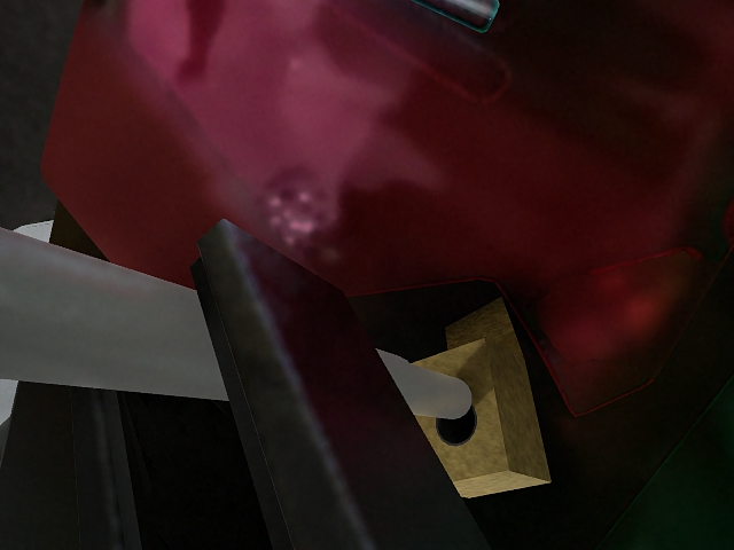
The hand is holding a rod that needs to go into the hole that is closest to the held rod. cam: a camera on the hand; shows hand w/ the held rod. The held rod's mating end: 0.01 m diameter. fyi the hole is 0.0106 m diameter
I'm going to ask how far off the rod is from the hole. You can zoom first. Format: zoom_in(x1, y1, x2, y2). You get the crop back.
zoom_in(350, 310, 530, 490)
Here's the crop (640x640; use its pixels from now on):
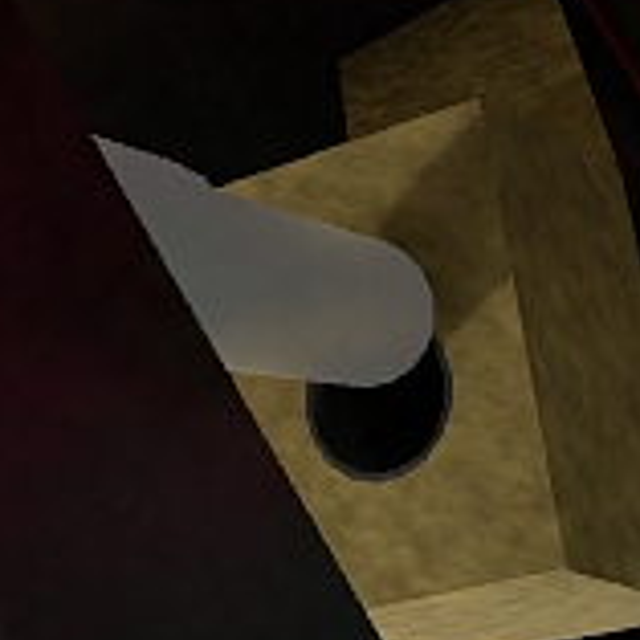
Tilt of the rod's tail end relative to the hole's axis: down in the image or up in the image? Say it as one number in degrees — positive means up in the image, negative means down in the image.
-4
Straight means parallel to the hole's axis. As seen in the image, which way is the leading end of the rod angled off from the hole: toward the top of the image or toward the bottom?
top
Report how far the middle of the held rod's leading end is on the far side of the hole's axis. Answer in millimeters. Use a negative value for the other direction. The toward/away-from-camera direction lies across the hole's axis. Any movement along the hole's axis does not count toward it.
+1.9
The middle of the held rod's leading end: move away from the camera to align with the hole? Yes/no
no
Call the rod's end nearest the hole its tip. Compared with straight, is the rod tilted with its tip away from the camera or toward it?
It's tilted with its tip away from the camera.
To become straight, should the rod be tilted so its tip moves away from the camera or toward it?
It should be tilted so its tip moves toward the camera.
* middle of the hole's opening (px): (376, 394)
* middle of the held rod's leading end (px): (368, 313)
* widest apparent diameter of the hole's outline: 158 px
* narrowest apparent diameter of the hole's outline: 131 px
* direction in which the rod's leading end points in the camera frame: [0.45, 0.25, 0.86]
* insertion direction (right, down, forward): [0.63, 0.36, 0.69]
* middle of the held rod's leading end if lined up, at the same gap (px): (367, 391)
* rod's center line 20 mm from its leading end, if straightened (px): (198, 245)
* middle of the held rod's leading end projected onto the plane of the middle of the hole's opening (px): (377, 316)
